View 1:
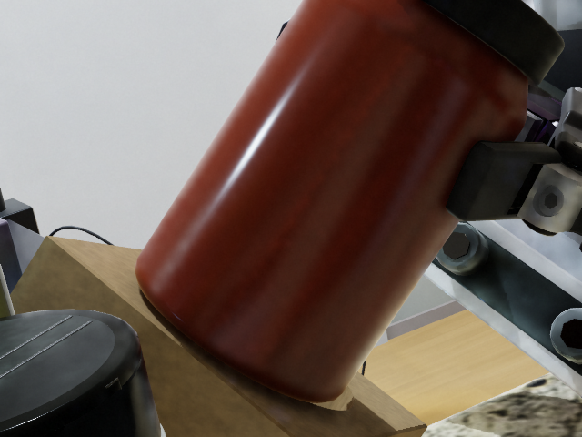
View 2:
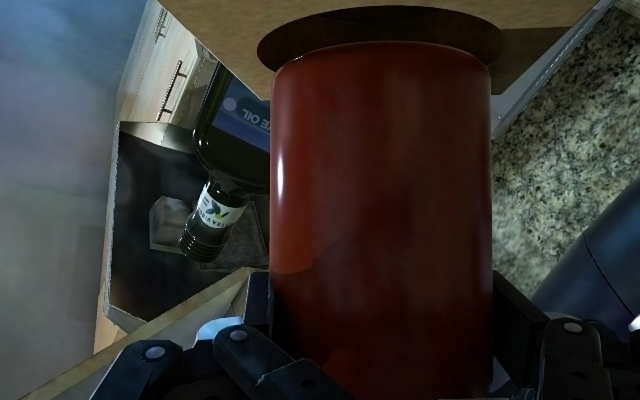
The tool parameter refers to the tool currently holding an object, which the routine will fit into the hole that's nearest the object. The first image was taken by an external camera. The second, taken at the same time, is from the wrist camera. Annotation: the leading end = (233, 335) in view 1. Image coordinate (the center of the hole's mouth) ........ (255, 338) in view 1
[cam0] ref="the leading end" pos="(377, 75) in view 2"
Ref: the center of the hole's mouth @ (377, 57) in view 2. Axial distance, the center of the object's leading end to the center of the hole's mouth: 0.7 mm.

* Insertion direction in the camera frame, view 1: [-0.54, 0.83, 0.13]
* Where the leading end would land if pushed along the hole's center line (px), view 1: (231, 337)
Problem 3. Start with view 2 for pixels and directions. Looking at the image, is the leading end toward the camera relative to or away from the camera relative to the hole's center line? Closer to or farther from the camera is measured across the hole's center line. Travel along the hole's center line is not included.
Away
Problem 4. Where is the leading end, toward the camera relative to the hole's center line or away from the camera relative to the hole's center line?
Away
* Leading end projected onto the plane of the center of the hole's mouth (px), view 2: (377, 73)
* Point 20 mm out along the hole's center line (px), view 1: (289, 284)
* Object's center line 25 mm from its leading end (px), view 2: (377, 148)
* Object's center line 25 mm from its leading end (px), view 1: (279, 265)
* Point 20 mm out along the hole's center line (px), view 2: (377, 122)
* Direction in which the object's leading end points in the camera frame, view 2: [0.00, -1.00, 0.03]
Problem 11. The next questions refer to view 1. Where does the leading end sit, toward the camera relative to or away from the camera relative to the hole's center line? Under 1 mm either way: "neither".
Toward
